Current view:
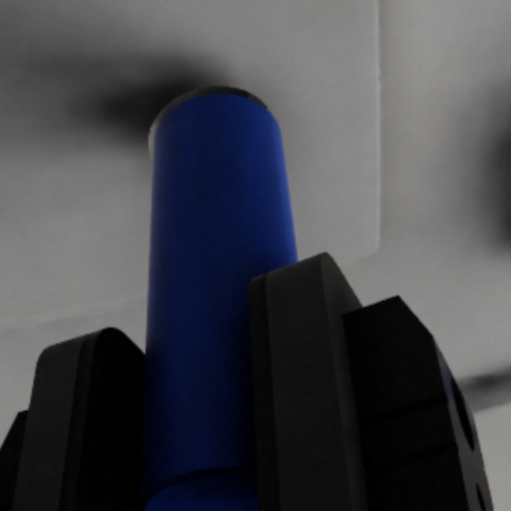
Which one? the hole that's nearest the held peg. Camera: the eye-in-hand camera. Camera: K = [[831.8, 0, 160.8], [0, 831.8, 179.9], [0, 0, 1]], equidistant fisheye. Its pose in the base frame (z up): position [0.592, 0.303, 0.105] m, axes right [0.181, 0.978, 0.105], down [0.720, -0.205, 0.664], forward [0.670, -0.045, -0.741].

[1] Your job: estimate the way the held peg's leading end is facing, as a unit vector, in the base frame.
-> [0.00, 0.13, -0.99]
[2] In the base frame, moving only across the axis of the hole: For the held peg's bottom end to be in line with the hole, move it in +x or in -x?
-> +x
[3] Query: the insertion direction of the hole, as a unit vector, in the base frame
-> [0.00, 0.00, -1.00]
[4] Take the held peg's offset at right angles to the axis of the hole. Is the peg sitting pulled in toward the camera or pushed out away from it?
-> Pulled in toward the camera, 4 mm.
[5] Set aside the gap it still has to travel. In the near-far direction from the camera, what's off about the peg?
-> It's too near the camera.
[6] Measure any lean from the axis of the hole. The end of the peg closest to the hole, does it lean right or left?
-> It leans right.
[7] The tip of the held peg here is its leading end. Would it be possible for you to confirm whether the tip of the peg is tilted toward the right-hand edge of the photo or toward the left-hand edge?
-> It is tilted toward the right-hand edge.
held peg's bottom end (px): (217, 142)
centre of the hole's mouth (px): (212, 138)
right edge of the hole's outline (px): (273, 123)
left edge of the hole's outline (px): (150, 153)
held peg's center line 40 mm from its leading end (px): (229, 424)
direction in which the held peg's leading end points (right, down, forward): [0.02, -0.69, 0.73]
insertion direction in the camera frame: [-0.10, -0.66, 0.74]
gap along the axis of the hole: 6 mm
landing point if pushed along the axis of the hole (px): (210, 114)
